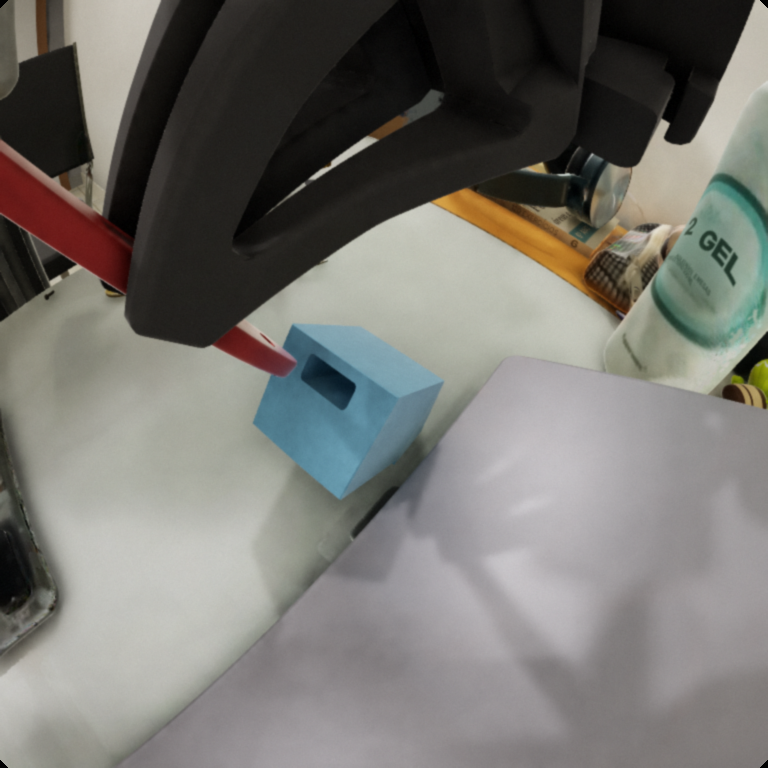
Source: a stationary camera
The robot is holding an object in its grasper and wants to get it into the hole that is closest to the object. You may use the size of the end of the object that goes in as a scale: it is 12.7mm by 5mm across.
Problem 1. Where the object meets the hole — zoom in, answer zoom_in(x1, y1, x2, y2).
zoom_in(150, 230, 380, 460)
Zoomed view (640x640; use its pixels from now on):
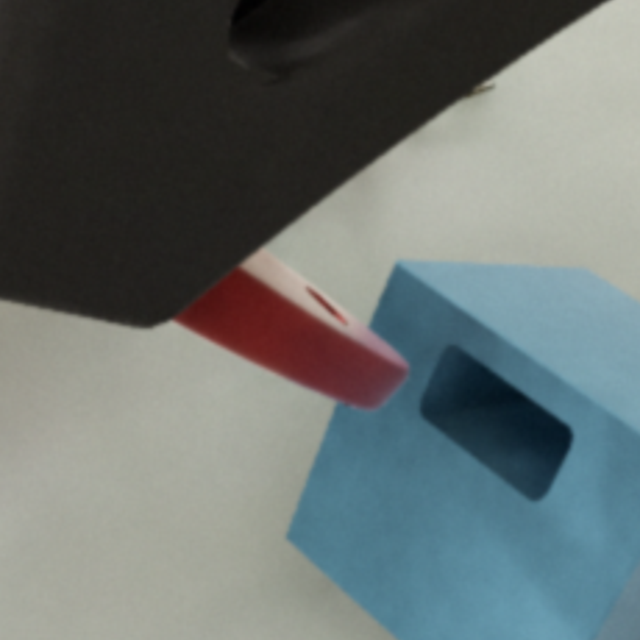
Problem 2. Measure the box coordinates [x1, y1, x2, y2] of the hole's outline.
[415, 339, 578, 507]
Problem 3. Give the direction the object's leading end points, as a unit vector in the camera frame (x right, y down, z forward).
[0.21, 0.23, 0.95]
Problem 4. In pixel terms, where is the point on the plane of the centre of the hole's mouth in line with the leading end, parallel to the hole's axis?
[427, 377]
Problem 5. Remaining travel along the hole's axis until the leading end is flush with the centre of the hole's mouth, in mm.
6 mm
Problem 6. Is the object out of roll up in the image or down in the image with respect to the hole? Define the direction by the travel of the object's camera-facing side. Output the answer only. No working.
down
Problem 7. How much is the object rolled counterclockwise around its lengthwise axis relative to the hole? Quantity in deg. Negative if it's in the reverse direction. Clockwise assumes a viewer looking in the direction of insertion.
-7
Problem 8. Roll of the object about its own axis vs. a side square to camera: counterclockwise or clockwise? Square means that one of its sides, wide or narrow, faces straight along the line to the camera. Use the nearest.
clockwise
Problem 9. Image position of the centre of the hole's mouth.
[492, 422]
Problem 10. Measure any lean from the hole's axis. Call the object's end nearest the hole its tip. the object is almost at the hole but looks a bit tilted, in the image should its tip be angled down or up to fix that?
its tip should be angled up.
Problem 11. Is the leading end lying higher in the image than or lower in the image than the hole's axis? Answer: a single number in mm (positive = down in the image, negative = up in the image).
-5
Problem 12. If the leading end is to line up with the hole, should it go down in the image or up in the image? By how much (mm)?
down, 5 mm
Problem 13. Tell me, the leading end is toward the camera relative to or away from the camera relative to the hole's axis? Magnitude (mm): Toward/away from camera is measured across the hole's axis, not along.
away, 6 mm
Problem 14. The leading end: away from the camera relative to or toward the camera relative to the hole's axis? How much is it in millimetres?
away, 6 mm
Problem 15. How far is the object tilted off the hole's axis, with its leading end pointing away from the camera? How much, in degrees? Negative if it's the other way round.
16
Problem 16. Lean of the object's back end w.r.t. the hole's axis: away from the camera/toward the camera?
toward
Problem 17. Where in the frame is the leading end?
[387, 382]
